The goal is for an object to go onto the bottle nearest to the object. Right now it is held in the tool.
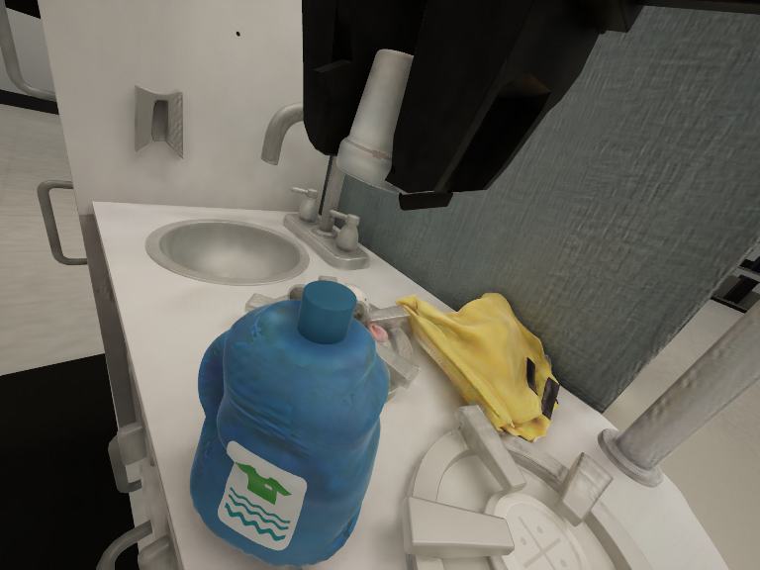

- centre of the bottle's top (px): (331, 293)
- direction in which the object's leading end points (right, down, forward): [-0.31, 0.82, 0.48]
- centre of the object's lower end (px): (383, 180)
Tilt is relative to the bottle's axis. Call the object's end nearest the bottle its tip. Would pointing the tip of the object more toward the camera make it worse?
No
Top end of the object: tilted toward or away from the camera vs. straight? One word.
toward
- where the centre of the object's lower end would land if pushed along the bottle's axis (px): (352, 288)
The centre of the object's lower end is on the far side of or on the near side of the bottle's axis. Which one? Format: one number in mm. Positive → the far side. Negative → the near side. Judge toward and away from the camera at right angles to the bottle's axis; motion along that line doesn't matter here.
5.8
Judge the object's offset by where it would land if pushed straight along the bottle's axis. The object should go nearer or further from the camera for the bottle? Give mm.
Nearer, 5.8 mm.
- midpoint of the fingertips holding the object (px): (385, 181)
